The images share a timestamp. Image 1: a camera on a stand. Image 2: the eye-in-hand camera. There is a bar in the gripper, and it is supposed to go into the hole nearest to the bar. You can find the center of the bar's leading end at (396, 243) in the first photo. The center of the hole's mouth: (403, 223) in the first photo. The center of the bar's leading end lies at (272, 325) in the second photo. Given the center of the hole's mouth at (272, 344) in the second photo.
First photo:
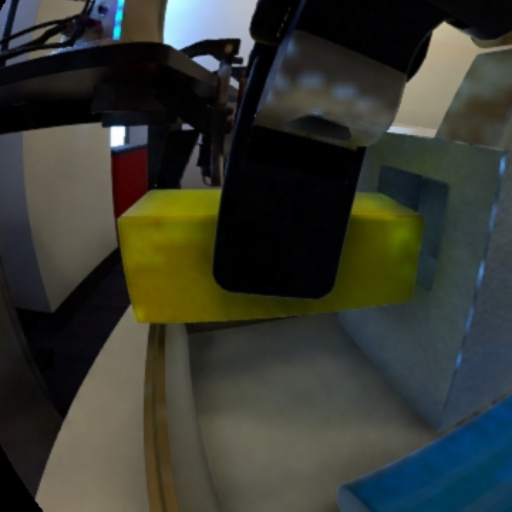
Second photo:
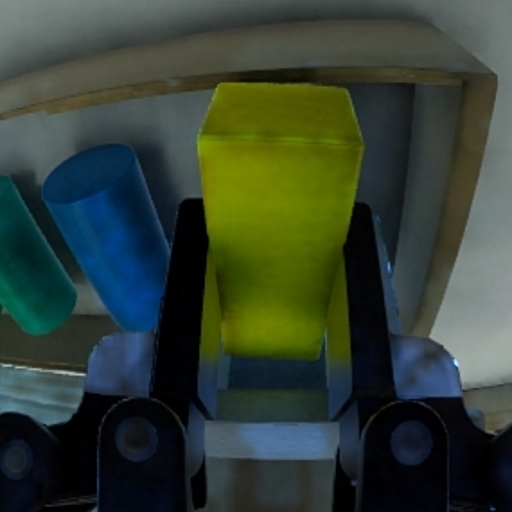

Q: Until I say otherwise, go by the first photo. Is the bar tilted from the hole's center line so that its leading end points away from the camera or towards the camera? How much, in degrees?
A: Towards, 6°
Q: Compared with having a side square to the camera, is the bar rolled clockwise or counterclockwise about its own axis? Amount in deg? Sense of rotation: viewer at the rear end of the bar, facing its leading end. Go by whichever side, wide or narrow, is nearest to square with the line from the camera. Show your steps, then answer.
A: Across its leading end, its midline runs from (390, 281) to (401, 202)
Square to the camera, that would run from (397, 285) to (394, 201)
So it's rolled about 21° clockwise
So: Clockwise, 21°
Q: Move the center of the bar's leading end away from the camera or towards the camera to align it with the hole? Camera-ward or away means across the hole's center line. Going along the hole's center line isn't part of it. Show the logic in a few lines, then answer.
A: The first photo: leading end at (396, 243), hole at (403, 223)
The second photo: leading end at (272, 325), hole at (272, 344)
Let g be the gap along the axis, d the offset away from the first photo's camera, and s the offset downward in the first photo
s ≈ 4.9 mm
In the first photo it looks 2.1 mm out along the axis: 0.82 g + 0.57 d - 0.02 s = 2.1
In the second photo it looks 0.8 mm across the axis (right is positive): 0.98 d - 0.19 s = 0.8
Solving: g = 1.5 mm, d = 1.8 mm
So: Towards
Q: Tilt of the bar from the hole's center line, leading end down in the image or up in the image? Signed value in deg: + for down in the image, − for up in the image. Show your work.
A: Leading end at (396, 243)
50 mm back along its center line: (182, 250)
If it were straight, that would be at (180, 263)
The difference has a component of 13.0 px up in the image
At about 5.06 px/mm, that's 13.0 / 5.06 = 2.6 mm
Its rear end leans asin(2.6 / 50) = 3° that way, so its leading end points down in the image
So: 3
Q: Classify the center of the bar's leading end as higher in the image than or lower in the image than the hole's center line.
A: Lower
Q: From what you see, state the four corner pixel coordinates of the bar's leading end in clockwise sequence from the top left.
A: (381, 192), (427, 216), (413, 303), (373, 263)
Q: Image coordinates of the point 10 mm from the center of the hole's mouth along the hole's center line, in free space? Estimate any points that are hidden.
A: (367, 225)
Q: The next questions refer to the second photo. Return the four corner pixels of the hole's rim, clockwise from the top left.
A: (224, 306), (326, 303), (329, 388), (212, 388)
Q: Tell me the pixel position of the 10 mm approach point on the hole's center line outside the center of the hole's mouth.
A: (269, 322)
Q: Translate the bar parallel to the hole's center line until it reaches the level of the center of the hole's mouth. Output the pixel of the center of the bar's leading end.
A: (273, 328)
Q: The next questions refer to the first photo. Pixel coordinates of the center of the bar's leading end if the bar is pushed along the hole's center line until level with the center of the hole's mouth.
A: (400, 242)
